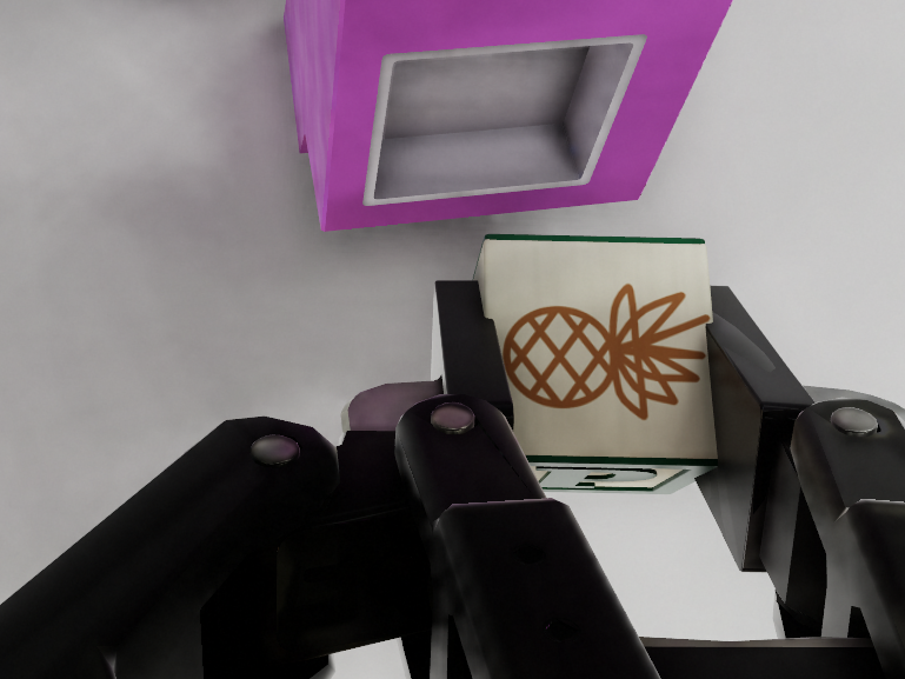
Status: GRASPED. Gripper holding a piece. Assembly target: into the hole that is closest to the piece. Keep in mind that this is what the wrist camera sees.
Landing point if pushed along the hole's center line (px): [543, 152]
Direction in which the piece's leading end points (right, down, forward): [0.02, -0.93, 0.38]
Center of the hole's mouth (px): [495, 126]
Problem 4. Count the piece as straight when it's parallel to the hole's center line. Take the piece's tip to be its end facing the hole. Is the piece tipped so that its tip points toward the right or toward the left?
Its tip points toward the right.
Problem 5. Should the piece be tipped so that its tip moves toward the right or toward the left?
Its tip should move toward the left.
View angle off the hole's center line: 56 degrees
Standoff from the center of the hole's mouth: 2.03 cm
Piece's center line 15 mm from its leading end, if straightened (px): [606, 363]
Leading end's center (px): [577, 268]
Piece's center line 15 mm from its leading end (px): [582, 372]
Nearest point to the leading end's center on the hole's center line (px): [528, 245]
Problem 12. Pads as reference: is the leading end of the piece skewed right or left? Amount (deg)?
1 degree right
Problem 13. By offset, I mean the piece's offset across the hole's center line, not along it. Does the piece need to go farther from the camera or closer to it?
Closer to the camera, by 10.6 mm.
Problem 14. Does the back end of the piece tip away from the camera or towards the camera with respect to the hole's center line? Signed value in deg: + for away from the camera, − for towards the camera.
9
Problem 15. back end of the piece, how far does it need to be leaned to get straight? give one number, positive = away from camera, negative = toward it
-9°
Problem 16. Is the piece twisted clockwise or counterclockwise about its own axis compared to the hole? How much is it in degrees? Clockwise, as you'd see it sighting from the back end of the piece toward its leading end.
5 degrees counterclockwise
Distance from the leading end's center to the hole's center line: 1.20 cm
